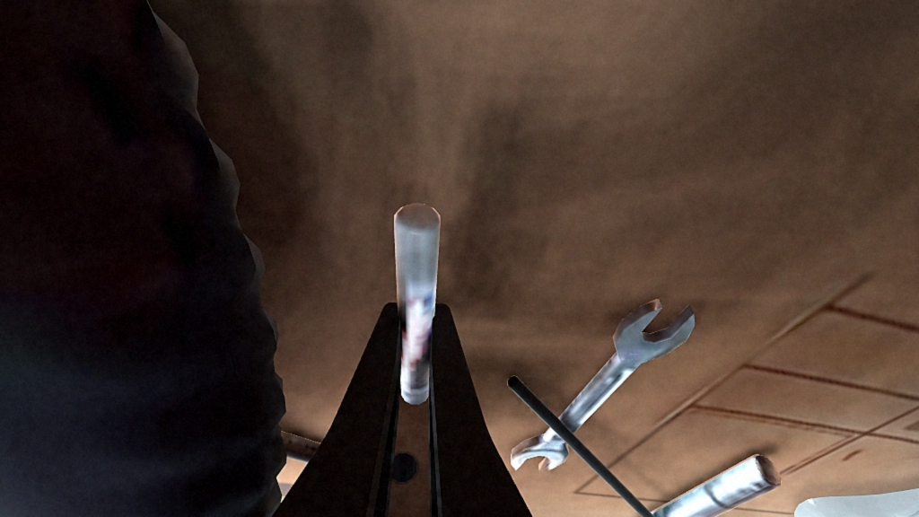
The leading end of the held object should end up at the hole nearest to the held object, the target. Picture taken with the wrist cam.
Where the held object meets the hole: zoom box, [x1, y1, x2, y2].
[270, 290, 490, 510]
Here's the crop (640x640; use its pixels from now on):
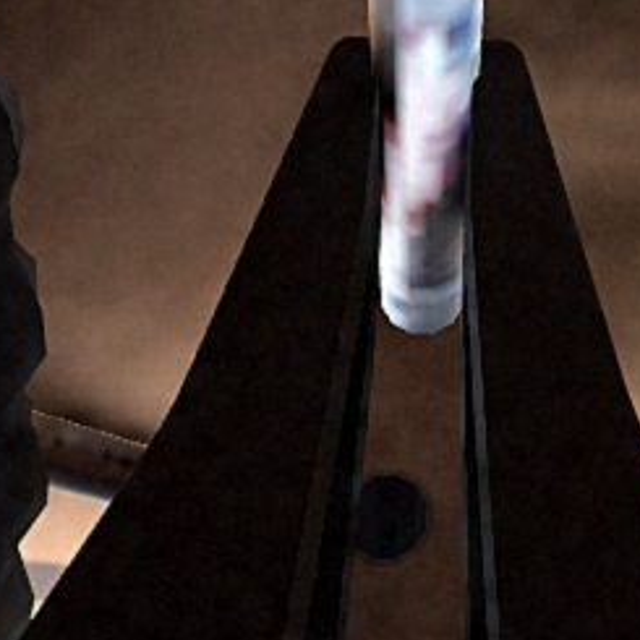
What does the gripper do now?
Tilt the held object's rear end 6° to the far side, pivoting on its leading end. Shift the held object 2.5 mm left and 8.7 mm to the near side. Then push it straight in.
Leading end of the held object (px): [423, 299]
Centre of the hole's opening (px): [386, 516]
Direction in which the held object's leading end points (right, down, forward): [-0.08, 0.65, 0.75]
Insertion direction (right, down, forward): [-0.09, 0.73, 0.68]
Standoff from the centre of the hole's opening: 25.4 mm
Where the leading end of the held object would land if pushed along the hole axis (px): [415, 430]
